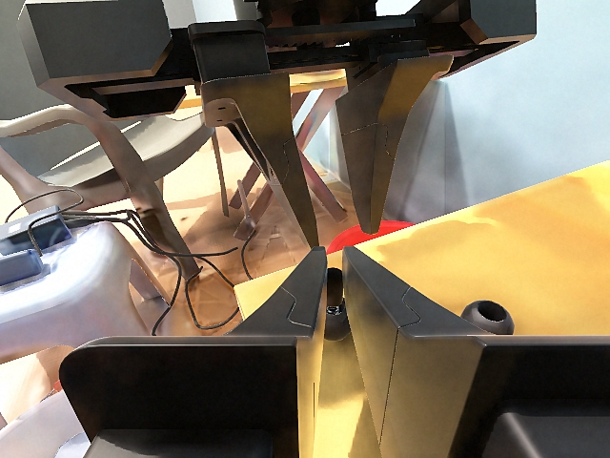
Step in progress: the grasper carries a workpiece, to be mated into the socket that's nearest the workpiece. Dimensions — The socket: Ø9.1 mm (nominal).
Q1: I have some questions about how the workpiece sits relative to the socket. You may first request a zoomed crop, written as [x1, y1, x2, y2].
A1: [300, 250, 400, 350]
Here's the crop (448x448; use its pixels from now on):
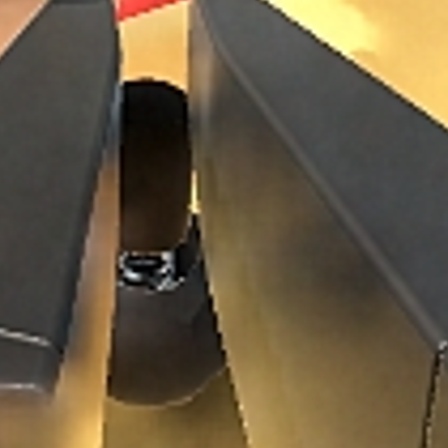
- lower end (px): (143, 228)
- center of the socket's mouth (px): (146, 246)
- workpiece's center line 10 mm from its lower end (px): (147, 129)
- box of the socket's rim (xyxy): [94, 206, 198, 287]
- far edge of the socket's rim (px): (145, 206)
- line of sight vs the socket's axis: 41°
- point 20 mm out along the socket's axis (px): (143, 73)
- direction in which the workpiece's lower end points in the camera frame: [0.01, 0.90, 0.44]
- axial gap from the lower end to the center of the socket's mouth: 4.5 mm
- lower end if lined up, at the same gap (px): (146, 210)
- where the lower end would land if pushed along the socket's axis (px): (144, 263)
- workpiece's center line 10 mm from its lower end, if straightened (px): (142, 142)
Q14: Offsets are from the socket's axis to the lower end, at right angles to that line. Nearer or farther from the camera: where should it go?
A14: farther
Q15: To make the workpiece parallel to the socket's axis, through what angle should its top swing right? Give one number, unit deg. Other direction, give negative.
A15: -2
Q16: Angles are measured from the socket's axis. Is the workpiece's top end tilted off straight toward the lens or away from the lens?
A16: Away from the lens, 9 degrees.
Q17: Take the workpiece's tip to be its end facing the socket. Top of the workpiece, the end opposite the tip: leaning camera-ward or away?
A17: Away
